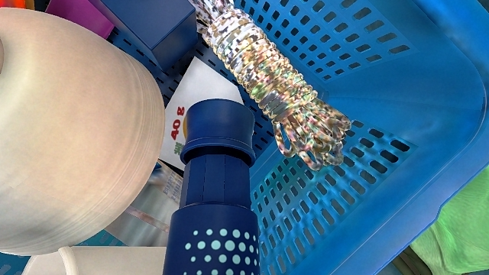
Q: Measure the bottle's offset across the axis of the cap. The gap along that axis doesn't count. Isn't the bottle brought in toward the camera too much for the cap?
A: No
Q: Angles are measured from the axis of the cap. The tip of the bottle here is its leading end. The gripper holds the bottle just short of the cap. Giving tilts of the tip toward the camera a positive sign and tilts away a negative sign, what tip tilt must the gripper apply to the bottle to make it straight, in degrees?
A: +7.0°
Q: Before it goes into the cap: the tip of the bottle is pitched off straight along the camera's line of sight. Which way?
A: Away from the lens
